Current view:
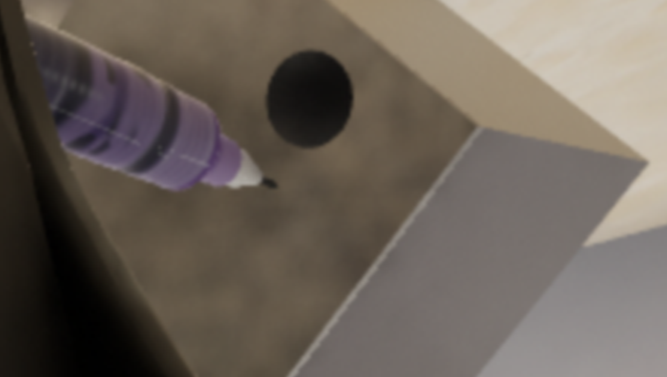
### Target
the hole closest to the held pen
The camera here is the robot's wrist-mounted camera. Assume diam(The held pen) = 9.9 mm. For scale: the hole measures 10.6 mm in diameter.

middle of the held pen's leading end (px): (276, 186)
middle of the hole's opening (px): (308, 98)
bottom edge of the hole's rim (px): (301, 148)
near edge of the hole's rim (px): (352, 104)
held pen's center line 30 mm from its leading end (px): (80, 99)
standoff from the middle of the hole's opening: 2 mm
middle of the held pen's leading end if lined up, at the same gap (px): (297, 96)
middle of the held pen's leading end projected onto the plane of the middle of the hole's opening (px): (288, 188)
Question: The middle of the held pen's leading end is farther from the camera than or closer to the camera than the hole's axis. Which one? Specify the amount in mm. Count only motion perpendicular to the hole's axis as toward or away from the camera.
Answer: farther, 1 mm
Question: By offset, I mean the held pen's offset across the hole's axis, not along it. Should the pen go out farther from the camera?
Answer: No
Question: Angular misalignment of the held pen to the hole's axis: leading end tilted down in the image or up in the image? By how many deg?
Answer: down, 11 degrees
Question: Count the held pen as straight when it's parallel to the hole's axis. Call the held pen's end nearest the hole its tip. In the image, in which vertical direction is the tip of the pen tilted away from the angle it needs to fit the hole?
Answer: Down
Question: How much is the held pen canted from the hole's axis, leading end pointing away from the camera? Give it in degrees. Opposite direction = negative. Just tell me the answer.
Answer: -8
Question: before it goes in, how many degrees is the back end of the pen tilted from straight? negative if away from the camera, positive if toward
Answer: -8°
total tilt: 14 degrees
